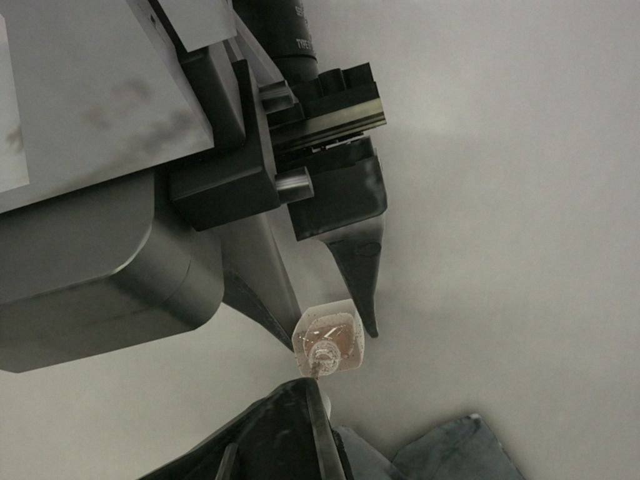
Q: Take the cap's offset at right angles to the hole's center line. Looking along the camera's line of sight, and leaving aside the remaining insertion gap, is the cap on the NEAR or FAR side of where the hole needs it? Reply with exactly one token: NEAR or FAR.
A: FAR
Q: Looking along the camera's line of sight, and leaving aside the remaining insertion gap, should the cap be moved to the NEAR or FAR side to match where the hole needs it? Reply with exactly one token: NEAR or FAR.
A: NEAR
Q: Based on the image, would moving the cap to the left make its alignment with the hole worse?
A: Yes
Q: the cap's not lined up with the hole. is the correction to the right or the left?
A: to the right
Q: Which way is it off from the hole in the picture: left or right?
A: Left
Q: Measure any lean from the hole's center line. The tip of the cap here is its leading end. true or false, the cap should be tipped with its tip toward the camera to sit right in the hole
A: false
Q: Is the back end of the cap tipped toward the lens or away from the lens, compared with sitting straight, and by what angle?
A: Away from the lens, 5.4°
